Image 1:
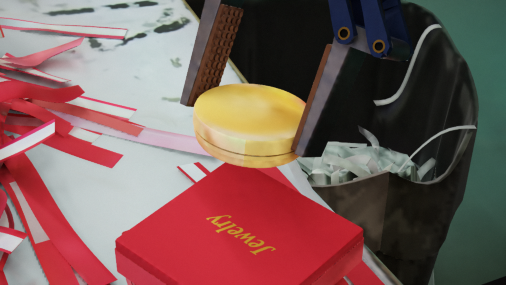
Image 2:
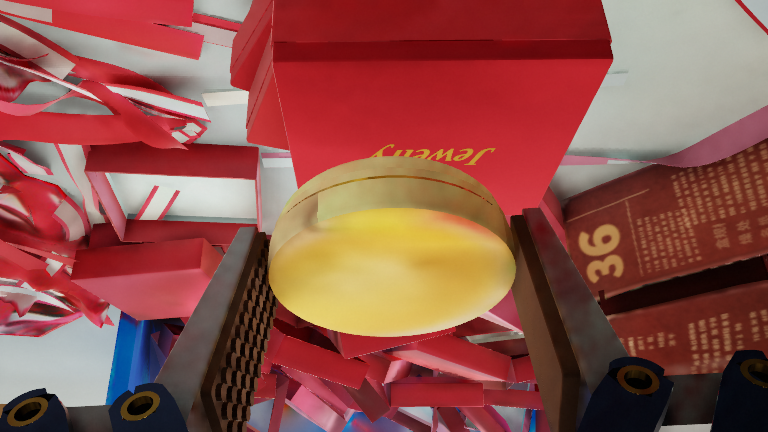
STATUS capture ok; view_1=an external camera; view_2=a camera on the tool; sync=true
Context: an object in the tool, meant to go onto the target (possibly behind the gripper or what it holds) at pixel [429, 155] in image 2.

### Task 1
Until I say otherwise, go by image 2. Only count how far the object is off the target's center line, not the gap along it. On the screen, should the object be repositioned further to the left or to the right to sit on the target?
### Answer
It should be repositioned further to the right.
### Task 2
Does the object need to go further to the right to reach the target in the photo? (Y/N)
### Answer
Y
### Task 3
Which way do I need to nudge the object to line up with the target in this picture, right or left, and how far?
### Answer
Right, 12.5 mm
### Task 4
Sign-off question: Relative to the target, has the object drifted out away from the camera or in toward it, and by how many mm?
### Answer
In toward the camera, 26.4 mm
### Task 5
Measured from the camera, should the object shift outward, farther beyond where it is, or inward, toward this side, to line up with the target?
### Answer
Outward
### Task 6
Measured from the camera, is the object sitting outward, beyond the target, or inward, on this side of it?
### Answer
Inward
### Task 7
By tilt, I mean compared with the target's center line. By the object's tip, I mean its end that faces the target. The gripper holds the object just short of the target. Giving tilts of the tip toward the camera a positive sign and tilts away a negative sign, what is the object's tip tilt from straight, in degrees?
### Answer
-10°
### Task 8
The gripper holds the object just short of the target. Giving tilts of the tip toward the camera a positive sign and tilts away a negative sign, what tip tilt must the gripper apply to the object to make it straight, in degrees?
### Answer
+10°
